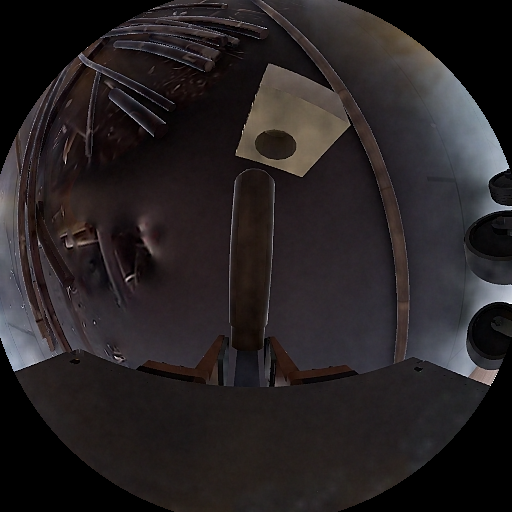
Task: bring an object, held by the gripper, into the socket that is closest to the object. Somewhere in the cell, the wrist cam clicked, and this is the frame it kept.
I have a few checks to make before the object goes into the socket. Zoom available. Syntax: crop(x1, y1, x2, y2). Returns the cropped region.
crop(130, 80, 360, 310)
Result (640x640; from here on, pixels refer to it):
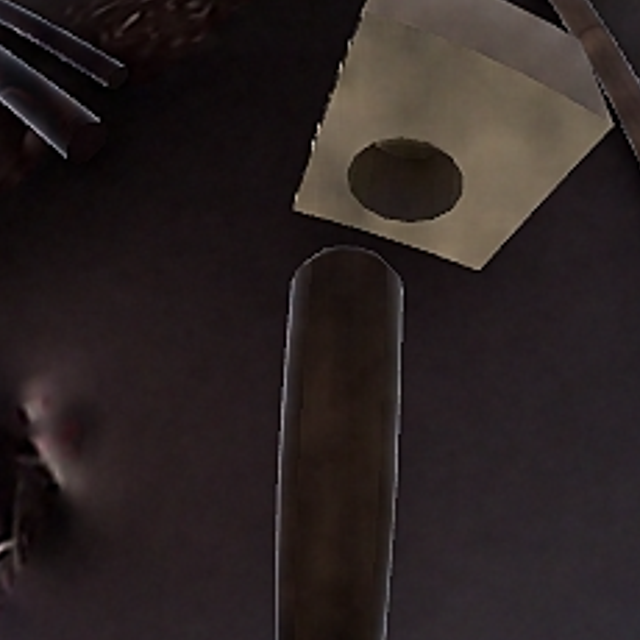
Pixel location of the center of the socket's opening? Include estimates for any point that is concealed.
(405, 182)
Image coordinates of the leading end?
(348, 266)
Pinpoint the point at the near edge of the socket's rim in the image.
(414, 138)
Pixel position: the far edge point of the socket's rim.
(397, 221)
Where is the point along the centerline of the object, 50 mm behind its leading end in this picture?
(338, 448)
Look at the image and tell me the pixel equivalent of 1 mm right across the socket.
3.6
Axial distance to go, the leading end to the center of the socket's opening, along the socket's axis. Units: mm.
25.1 mm
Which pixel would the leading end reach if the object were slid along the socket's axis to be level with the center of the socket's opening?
(360, 203)
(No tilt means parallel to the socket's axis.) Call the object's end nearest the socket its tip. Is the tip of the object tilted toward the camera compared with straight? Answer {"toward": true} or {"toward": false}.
{"toward": true}
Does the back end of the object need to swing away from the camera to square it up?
No
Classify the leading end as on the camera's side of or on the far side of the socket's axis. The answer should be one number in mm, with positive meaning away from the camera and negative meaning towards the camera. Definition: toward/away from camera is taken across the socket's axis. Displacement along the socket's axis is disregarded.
11.1
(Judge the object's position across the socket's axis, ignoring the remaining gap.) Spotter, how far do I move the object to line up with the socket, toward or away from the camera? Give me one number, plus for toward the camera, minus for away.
+11.1 mm
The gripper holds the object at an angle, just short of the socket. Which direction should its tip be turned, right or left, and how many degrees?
Right, 6 degrees
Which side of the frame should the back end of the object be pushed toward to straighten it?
Left
